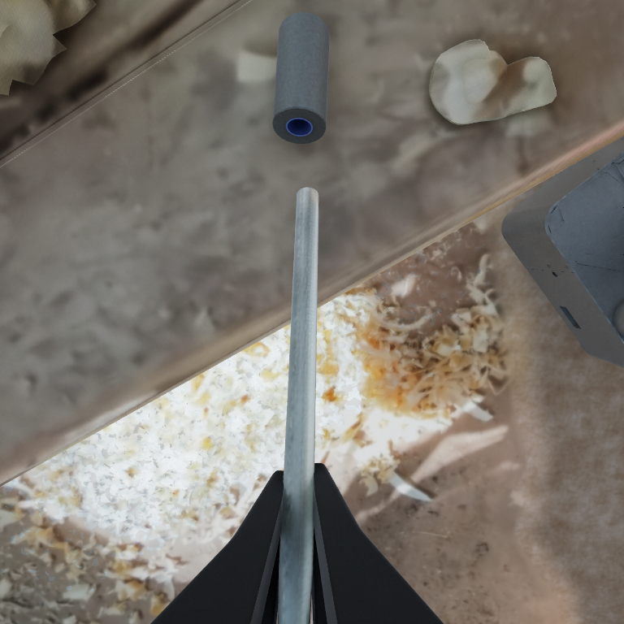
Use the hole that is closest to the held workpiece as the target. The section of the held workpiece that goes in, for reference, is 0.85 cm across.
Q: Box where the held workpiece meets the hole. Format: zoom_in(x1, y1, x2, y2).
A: zoom_in(200, 60, 410, 270)
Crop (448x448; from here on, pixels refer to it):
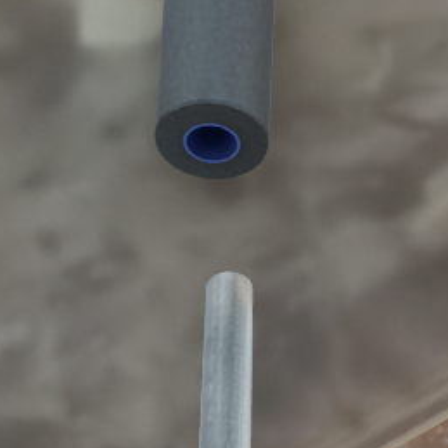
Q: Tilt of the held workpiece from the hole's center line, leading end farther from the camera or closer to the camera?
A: farther
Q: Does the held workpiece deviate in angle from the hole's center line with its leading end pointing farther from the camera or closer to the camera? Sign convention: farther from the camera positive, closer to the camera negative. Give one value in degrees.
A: 17
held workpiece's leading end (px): [229, 285]
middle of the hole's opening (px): [211, 143]
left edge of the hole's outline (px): [185, 141]
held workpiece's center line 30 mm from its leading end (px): [224, 426]
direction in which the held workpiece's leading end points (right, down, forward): [0.02, -0.90, 0.44]
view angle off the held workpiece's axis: 46°
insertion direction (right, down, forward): [0.04, -0.99, 0.16]
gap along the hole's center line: 27.9 mm
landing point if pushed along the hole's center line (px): [236, 144]
